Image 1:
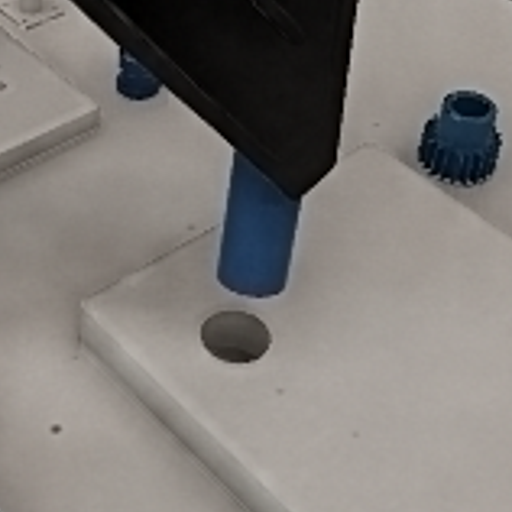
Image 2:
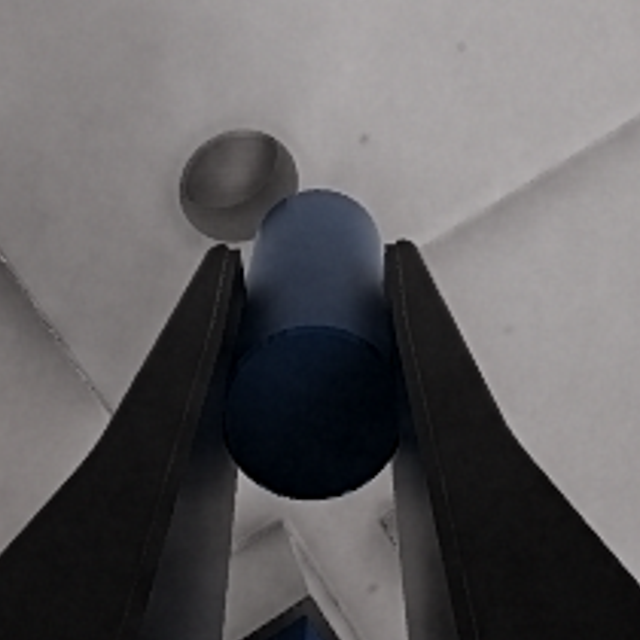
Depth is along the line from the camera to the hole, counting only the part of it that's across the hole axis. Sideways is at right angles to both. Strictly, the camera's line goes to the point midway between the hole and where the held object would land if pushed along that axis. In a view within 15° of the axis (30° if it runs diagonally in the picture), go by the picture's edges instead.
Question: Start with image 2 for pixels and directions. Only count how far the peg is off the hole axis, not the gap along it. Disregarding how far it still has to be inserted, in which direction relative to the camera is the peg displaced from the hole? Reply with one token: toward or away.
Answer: away

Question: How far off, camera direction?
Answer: 2.4 mm too far from the camera.

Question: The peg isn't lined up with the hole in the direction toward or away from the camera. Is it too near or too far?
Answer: Too far

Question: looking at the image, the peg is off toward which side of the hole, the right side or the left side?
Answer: the right side

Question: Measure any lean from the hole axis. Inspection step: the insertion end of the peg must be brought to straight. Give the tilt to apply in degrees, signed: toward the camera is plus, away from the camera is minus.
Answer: 13°

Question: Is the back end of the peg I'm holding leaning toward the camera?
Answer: Yes.

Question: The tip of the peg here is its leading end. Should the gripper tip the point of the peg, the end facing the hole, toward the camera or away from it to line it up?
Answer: Toward the camera

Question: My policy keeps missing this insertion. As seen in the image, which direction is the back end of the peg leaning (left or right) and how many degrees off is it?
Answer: Left, 10 degrees

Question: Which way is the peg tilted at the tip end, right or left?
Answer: Right

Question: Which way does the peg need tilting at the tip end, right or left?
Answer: Left
